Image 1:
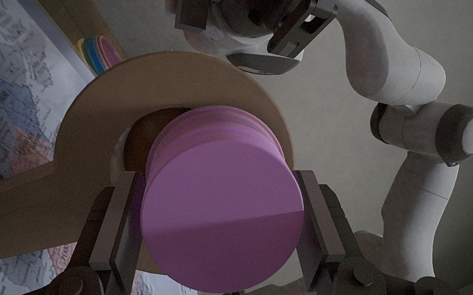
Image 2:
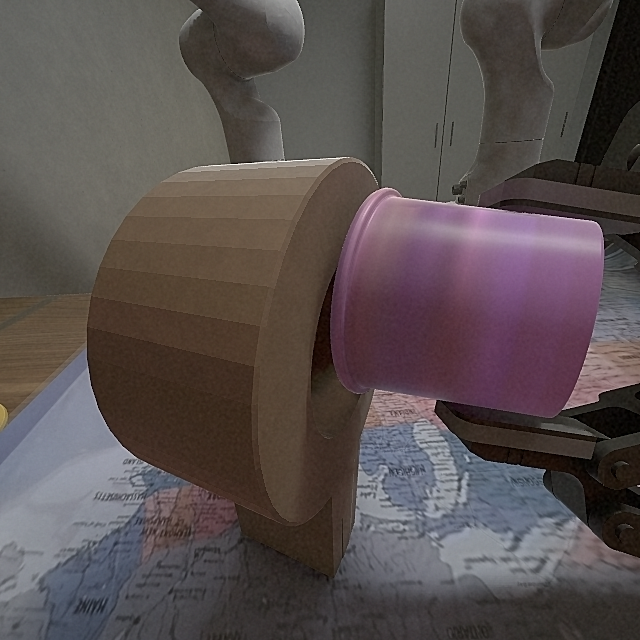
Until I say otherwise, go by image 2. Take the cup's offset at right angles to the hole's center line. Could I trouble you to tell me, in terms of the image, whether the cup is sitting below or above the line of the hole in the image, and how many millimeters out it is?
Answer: Above, 18 mm
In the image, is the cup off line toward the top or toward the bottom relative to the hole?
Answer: Toward the top
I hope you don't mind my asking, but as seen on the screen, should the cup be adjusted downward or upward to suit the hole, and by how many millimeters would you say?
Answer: Downward, 18 mm
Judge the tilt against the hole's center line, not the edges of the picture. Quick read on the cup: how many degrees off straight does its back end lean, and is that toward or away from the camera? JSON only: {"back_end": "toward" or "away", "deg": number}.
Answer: {"back_end": "toward", "deg": 4}
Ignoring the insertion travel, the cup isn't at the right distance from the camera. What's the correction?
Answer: Move it farther from the camera.
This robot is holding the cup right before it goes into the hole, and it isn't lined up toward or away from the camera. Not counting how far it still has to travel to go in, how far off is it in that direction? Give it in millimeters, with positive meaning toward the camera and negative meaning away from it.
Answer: +4 mm
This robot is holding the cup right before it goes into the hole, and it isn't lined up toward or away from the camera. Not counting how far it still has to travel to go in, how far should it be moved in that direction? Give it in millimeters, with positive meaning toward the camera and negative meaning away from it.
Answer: -4 mm
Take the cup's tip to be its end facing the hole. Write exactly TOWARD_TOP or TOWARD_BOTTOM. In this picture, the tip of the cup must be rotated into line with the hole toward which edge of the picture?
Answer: TOWARD_BOTTOM
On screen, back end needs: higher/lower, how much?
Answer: Higher, 2°
